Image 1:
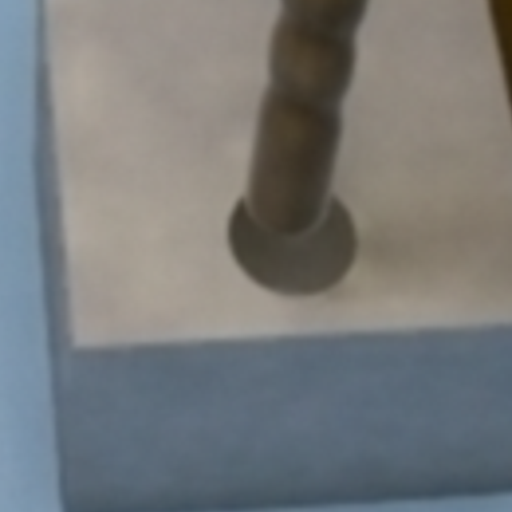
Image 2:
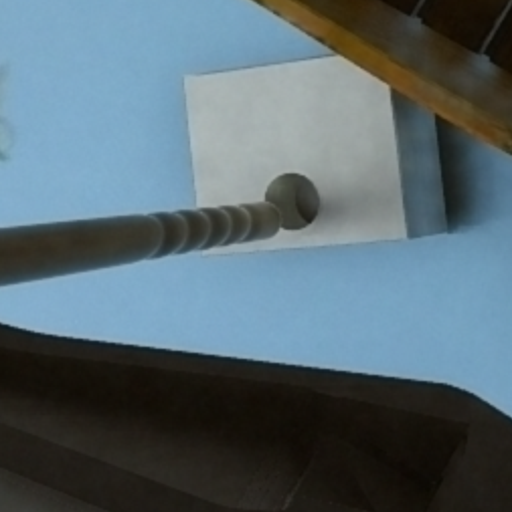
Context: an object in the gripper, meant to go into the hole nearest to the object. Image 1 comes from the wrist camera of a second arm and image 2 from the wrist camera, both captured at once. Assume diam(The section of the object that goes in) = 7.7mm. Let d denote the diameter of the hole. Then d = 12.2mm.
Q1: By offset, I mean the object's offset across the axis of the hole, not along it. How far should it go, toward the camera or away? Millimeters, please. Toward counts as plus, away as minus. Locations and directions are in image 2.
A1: +2.0 mm
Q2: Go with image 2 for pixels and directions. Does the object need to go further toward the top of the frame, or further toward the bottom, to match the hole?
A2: Further toward the top
